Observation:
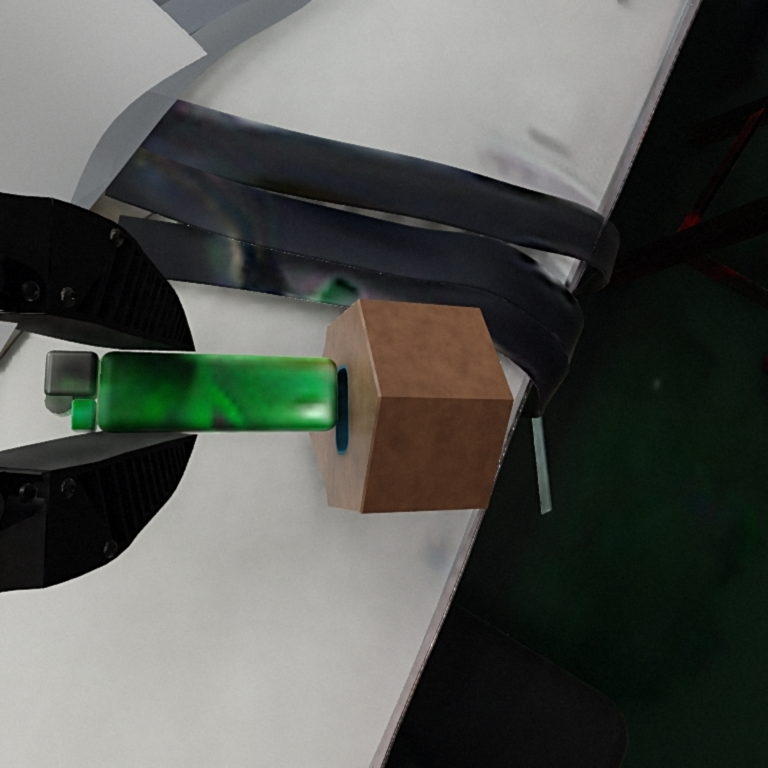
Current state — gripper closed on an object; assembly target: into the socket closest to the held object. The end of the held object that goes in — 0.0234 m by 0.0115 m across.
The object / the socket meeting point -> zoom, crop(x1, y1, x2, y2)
crop(0, 190, 440, 630)
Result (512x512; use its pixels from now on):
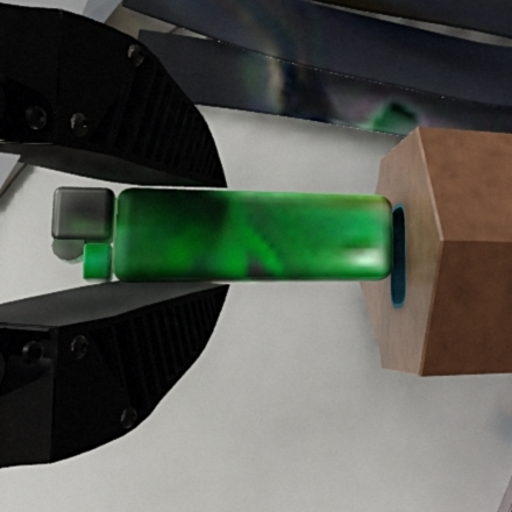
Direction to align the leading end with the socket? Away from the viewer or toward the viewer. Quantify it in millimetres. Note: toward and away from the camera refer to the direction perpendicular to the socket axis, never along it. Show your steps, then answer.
Leading end at (390, 238), socket at (397, 255)
Gap along the axis ≈ 1.9 mm
Pushed straight in, it lands at (397, 238)
Its miss has a component of 0.5 px away from the viewer
Scale that way ≈ 1.01 px/mm
Offset = 0.5 / 1.01 = 0.5 mm
Answer: toward, 0.5 mm
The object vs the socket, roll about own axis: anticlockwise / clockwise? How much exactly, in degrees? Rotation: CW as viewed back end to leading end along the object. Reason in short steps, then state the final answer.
Across its leading end, its midline runs from (390, 200) to (391, 277)
Matched to the socket, that would run from (390, 200) to (390, 277)
So it's rolled about 2° anticlockwise
Answer: anticlockwise, 2 deg
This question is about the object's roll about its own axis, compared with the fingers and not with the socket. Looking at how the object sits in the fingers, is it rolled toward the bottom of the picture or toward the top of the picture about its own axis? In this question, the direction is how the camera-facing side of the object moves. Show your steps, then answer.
Across its leading end, its midline runs from (390, 200) to (391, 277)
Square in the fingers, that would run from (391, 199) to (389, 277)
So it's rolled about 10° toward the top of the picture
Answer: up
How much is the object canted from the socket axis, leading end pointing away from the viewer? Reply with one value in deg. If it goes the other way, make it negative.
0
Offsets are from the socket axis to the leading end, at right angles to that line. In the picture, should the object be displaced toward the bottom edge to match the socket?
Yes
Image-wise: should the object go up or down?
Down
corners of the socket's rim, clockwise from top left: (390, 212), (404, 204), (405, 303), (391, 305)
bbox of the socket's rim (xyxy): [390, 204, 405, 305]
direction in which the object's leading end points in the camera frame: [0.94, 0.03, 0.33]
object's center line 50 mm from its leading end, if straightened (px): (195, 233)
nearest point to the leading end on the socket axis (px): (390, 255)
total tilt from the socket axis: 0 deg
